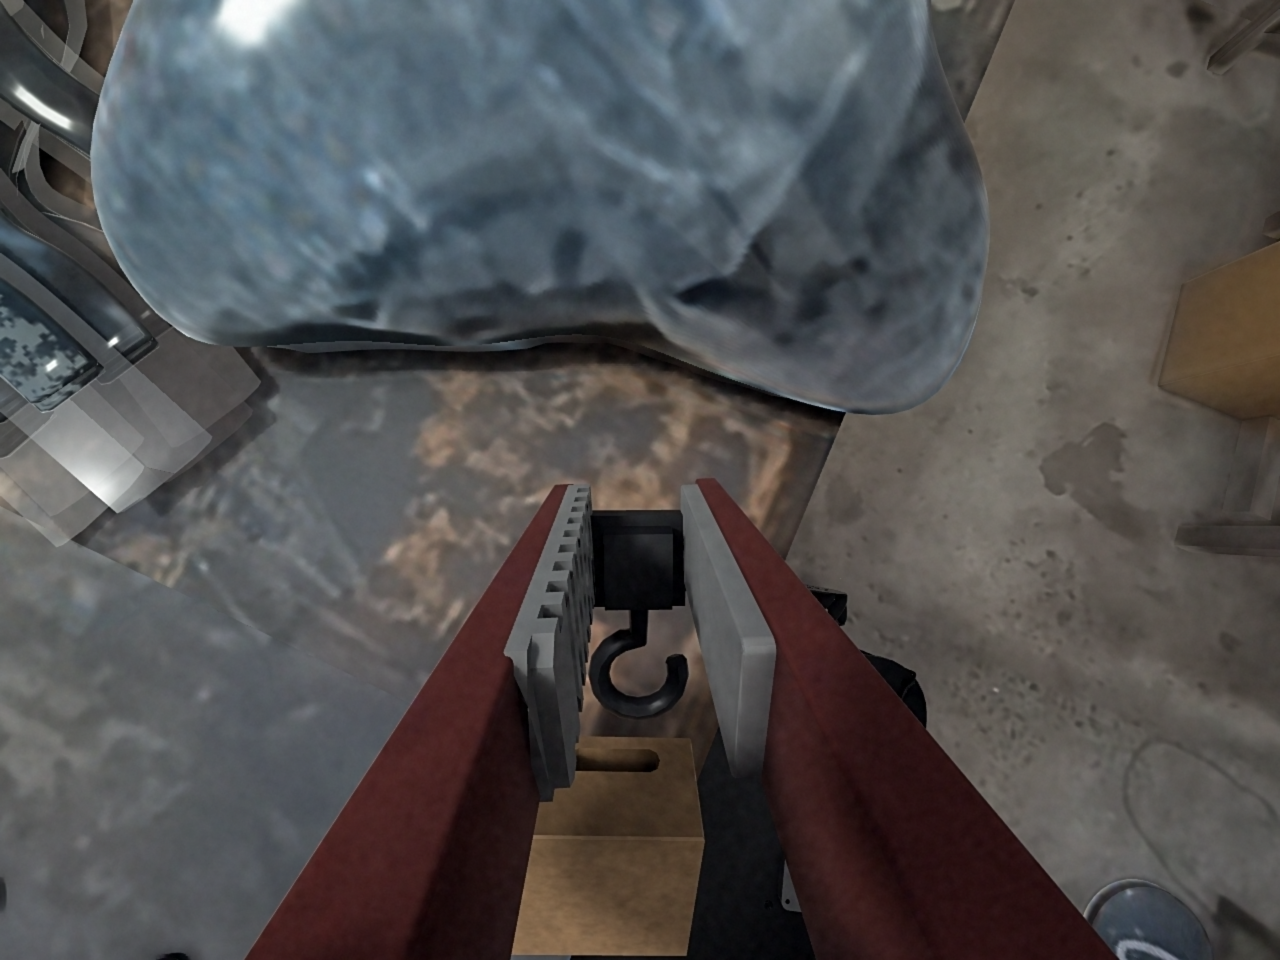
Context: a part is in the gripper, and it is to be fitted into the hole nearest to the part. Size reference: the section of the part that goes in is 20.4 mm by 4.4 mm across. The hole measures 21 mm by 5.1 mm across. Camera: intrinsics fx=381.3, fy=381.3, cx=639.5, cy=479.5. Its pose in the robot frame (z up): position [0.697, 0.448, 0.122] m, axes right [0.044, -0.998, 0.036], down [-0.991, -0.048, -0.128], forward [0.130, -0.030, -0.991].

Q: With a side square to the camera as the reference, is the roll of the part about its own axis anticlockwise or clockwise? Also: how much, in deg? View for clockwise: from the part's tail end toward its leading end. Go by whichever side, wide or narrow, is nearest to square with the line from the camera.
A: 0.6° anticlockwise
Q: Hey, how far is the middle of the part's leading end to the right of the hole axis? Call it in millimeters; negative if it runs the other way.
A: 5
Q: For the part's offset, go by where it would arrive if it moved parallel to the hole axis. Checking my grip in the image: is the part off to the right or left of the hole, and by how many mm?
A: Right, 5 mm
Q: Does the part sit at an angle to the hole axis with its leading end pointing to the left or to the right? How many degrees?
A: 2.4° right
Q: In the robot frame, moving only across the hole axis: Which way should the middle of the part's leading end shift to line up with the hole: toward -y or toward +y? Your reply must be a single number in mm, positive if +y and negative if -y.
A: 5
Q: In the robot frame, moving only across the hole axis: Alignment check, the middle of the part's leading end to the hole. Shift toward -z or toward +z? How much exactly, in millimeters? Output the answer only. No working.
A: 3 mm -z
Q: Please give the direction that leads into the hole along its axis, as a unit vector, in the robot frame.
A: [-0.89, -0.02, -0.46]
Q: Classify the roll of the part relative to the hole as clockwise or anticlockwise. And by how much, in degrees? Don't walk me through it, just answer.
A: 0.3° anticlockwise
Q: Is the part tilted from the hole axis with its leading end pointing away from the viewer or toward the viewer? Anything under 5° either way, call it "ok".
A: Toward
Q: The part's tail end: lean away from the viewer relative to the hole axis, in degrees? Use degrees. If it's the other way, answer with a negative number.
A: 10.3
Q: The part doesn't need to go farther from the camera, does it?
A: Yes, it does.
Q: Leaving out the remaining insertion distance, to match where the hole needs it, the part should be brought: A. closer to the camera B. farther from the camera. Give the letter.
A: B
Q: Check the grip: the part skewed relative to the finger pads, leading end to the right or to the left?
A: Left
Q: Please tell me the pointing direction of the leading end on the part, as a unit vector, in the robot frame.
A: [-0.95, -0.06, -0.30]
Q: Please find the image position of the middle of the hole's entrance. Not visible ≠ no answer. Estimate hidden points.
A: (613, 759)
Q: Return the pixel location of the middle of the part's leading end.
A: (638, 717)
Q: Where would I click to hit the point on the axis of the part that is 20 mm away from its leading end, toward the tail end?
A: (638, 628)
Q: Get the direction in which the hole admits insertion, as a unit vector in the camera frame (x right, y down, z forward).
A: [-0.04, 0.94, 0.34]
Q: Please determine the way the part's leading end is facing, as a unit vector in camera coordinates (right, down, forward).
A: [0.00, 0.99, 0.17]
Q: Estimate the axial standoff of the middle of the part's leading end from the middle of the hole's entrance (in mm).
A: 17
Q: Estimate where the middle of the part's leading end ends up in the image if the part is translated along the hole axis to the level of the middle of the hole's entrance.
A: (635, 774)
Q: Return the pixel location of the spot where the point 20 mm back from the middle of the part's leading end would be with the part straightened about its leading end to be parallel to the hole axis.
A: (642, 640)
